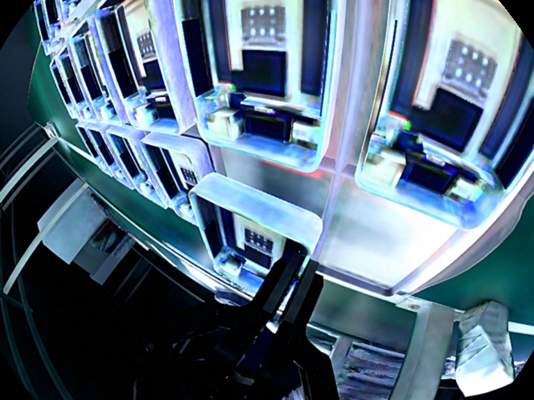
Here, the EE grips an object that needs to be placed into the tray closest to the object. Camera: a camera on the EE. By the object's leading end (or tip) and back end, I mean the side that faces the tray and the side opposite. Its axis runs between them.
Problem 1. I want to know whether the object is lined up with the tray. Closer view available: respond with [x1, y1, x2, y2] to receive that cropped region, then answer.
[140, 70, 440, 370]
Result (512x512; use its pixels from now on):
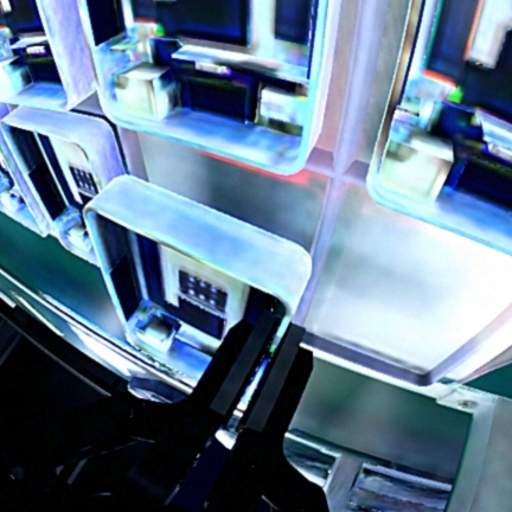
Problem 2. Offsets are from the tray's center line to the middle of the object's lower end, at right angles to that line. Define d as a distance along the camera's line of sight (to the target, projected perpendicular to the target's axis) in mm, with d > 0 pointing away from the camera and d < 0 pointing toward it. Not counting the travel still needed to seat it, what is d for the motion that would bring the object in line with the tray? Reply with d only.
6
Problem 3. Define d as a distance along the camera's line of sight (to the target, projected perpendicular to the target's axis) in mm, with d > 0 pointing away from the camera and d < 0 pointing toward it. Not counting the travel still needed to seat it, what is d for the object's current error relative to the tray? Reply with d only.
-6
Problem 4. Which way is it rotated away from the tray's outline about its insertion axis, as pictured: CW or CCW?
CW
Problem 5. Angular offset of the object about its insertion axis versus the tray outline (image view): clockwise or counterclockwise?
clockwise
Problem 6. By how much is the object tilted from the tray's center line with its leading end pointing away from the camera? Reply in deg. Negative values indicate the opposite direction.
+4
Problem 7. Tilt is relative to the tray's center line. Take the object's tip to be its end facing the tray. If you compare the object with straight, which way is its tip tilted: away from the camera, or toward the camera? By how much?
Away from the camera, 4 degrees
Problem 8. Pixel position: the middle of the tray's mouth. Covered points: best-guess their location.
(220, 249)
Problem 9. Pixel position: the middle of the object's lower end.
(204, 297)
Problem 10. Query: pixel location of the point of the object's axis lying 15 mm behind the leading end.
(185, 326)
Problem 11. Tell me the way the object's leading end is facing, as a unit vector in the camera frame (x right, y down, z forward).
[0.46, -0.64, 0.61]
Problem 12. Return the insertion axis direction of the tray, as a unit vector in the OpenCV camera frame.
[0.47, -0.68, 0.56]
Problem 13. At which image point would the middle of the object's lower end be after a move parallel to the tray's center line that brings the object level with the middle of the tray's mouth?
(233, 250)
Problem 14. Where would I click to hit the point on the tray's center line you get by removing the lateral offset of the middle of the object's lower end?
(191, 295)
